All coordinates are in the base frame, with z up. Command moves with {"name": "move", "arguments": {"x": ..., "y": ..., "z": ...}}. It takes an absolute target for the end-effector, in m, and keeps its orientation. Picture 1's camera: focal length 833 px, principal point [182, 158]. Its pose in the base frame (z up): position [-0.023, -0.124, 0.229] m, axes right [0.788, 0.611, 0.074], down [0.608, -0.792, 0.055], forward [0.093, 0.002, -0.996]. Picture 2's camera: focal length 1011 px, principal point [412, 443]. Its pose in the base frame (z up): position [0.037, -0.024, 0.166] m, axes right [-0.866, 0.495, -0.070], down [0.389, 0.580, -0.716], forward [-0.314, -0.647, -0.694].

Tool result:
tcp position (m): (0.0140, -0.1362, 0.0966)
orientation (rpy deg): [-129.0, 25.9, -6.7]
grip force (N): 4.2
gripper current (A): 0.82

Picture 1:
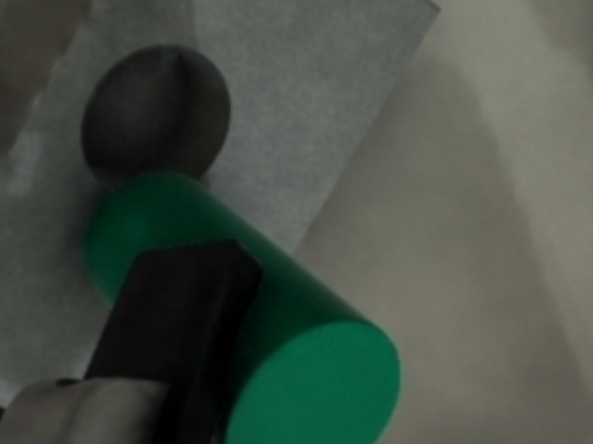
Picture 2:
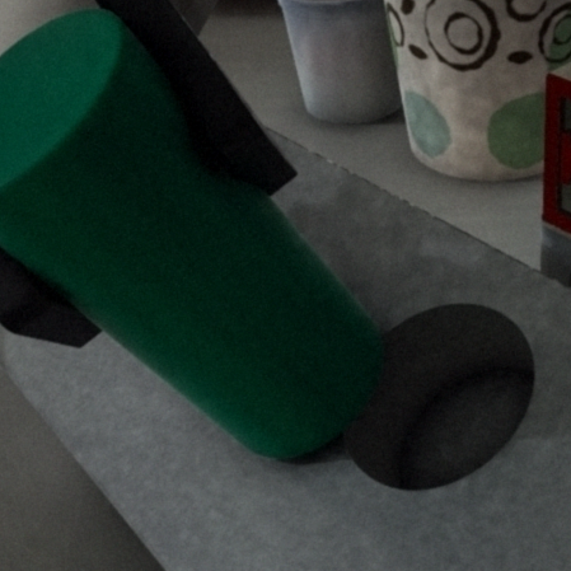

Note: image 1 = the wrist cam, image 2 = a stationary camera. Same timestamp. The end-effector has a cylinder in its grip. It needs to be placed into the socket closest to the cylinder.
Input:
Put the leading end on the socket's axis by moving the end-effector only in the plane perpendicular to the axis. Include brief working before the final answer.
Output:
Now at (0.0140, -0.1362, 0.0966)
Move by (-0.0119, 0.0186, 0.0060)
x: 0.0140 - 0.0119 = 0.0021
y: -0.1362 + 0.0186 = -0.1176
z: 0.0966 + 0.0060 = 0.1026
So: {"name": "move", "arguments": {"x": 0.0021, "y": -0.1176, "z": 0.1026}}

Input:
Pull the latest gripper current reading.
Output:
0.82 A
